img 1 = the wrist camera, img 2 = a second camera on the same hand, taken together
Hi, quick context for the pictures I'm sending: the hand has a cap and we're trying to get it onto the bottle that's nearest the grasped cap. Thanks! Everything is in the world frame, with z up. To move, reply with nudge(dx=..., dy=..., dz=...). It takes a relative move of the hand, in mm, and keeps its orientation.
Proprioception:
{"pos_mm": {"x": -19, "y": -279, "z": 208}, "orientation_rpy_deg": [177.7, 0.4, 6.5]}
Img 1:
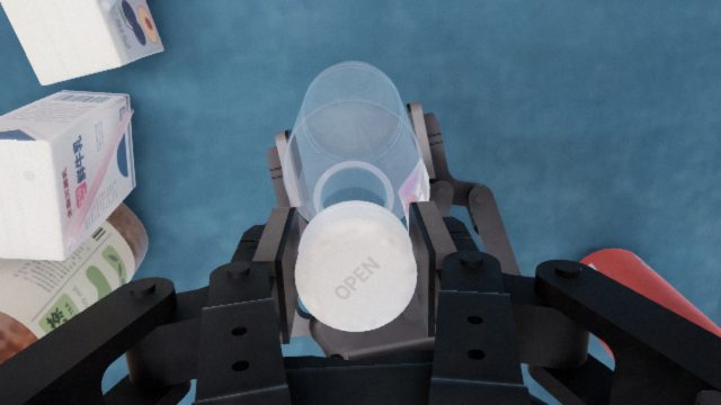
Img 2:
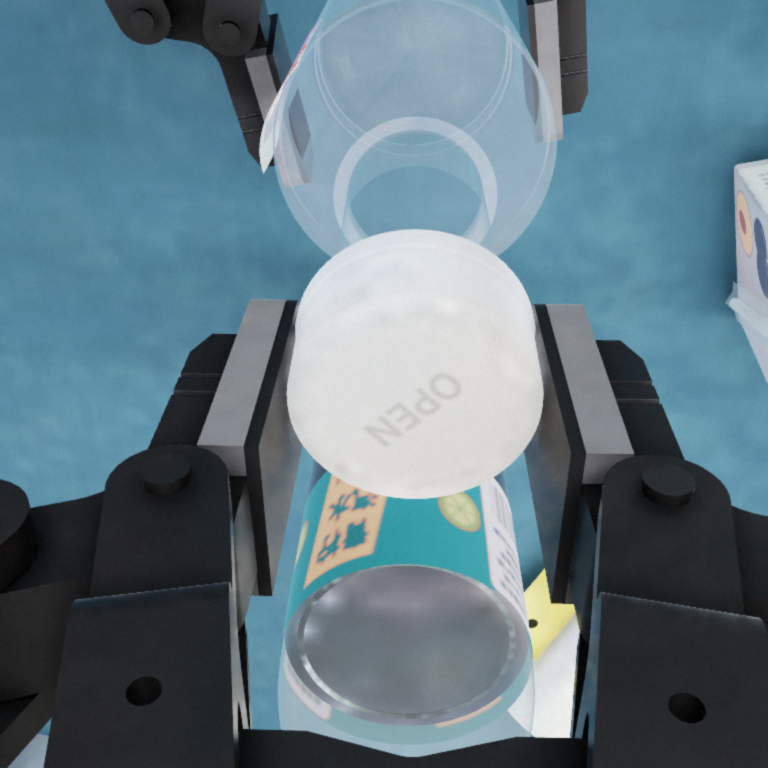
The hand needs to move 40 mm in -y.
nudge(dx=0, dy=-40, dz=0)
